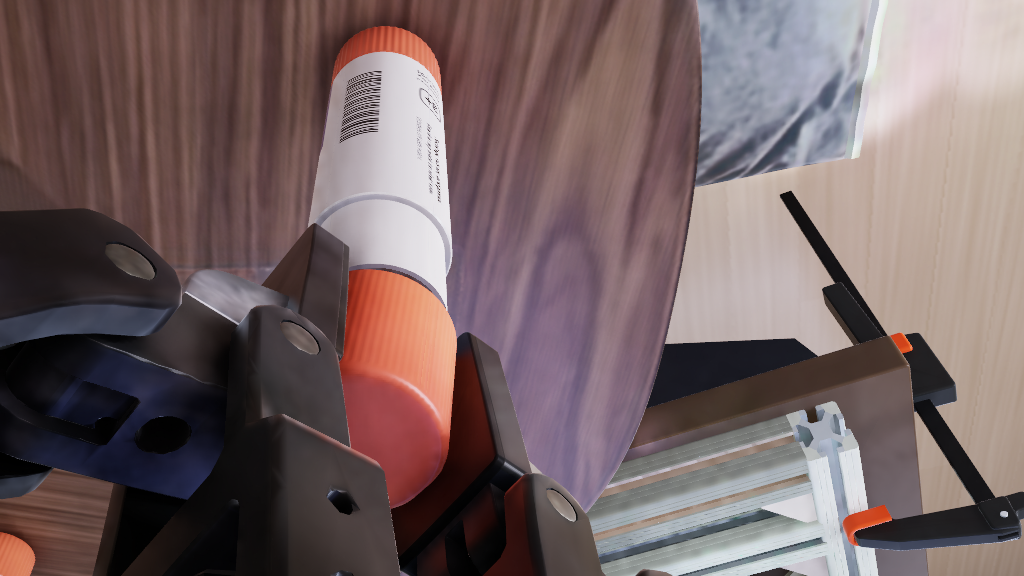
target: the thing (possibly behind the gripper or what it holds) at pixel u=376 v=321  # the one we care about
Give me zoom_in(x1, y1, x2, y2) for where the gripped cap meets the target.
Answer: zoom_in(210, 170, 550, 510)
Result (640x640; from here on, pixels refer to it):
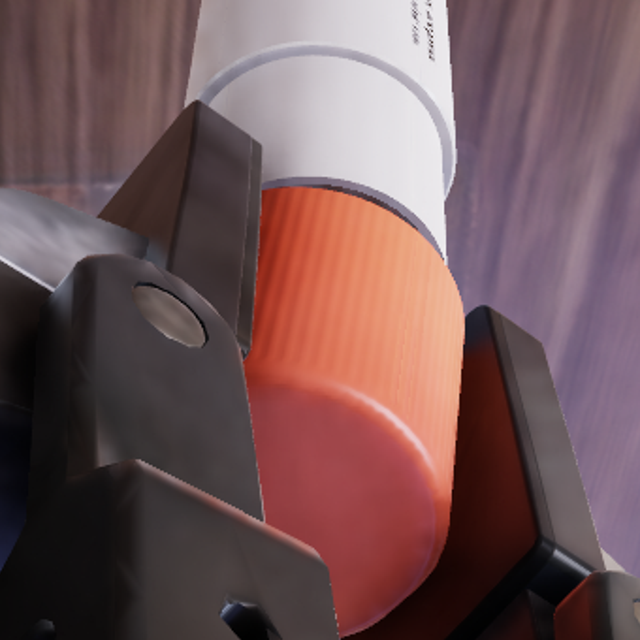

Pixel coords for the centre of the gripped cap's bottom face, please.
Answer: [306, 322]

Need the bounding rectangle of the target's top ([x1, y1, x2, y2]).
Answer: [175, 176, 447, 384]

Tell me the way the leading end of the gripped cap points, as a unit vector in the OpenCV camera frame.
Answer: [-0.02, -0.51, 0.86]

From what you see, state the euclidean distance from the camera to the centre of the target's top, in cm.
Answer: 15.0 cm

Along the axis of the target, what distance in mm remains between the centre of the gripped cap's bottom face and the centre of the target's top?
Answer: 5.6 mm

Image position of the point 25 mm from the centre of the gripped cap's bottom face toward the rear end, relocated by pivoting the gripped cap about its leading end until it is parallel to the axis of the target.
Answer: [295, 543]

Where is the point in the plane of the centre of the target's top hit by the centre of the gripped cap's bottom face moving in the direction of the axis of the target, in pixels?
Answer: [308, 280]

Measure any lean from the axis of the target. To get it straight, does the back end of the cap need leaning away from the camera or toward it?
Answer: Away from the camera

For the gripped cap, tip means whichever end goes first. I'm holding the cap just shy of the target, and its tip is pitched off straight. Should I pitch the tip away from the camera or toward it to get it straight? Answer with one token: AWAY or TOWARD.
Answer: TOWARD

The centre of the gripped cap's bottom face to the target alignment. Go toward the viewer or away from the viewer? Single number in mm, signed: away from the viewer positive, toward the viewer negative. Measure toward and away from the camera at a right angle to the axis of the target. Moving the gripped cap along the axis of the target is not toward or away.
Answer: 0.6
